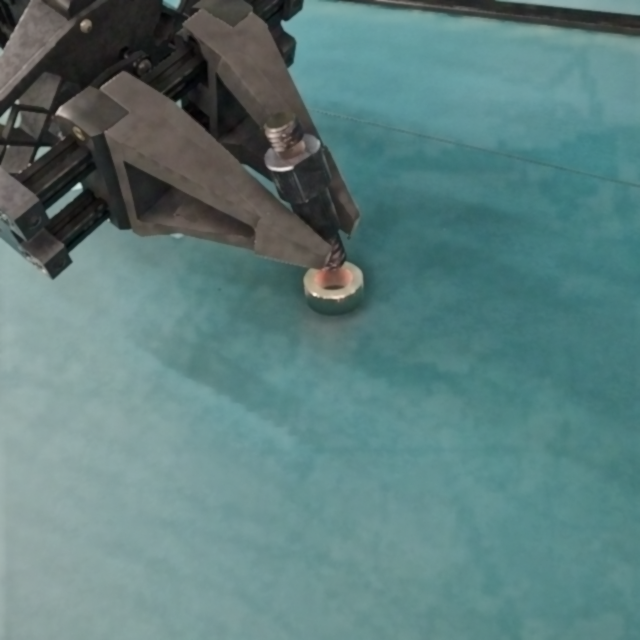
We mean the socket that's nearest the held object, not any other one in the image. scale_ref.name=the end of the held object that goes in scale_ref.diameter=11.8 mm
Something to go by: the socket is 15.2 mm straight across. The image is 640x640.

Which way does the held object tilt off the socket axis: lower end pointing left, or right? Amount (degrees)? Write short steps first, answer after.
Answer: Lower end at (332, 262)
50 mm back along its center line: (294, 162)
If it were straight, that would be at (324, 148)
The difference has a component of 30.7 px left
At about 2.87 px/mm, that's 30.7 / 2.87 = 10.7 mm
Its rear end leans asin(10.7 / 50) = 12° that way, so its lower end points right
=> right, 12°
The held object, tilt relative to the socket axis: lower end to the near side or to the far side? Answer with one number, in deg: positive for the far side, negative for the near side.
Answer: 7
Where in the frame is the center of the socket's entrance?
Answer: (333, 278)
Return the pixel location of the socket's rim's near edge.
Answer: (334, 290)
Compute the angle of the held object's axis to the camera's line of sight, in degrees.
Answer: 47°
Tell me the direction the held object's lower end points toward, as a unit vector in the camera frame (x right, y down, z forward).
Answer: [0.28, 0.61, 0.74]
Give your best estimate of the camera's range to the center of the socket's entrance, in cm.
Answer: 23.6 cm
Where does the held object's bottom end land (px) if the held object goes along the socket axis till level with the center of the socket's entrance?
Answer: (334, 278)
